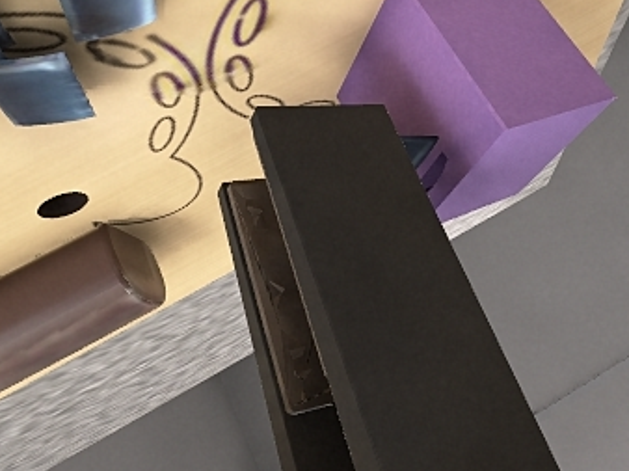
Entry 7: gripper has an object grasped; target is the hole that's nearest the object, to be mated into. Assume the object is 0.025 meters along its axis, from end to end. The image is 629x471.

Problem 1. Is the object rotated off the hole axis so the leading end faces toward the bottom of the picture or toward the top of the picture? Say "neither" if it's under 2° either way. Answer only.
Down
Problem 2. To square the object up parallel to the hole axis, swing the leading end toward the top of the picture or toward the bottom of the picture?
Up
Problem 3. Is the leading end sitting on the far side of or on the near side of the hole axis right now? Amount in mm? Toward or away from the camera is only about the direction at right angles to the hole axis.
Near side, 2 mm
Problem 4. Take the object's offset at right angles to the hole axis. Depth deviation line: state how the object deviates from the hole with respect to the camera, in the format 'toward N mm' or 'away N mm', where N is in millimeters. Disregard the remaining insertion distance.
toward 2 mm
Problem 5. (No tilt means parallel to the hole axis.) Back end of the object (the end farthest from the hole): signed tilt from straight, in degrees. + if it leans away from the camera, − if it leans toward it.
4°
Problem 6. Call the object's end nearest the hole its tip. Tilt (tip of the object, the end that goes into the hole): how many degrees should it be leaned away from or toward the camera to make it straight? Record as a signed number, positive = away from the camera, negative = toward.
4°
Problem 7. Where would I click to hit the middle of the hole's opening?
[429, 180]
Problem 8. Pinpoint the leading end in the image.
[422, 158]
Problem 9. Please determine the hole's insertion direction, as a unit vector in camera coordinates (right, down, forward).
[0.79, -0.22, 0.57]
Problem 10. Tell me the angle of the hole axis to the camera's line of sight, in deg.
53°
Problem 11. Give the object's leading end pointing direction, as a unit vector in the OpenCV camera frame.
[0.87, 0.00, 0.49]
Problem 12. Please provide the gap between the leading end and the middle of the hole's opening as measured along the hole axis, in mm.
1 mm
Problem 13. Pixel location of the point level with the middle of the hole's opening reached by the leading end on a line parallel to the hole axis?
[426, 157]
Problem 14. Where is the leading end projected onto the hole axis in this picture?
[424, 181]
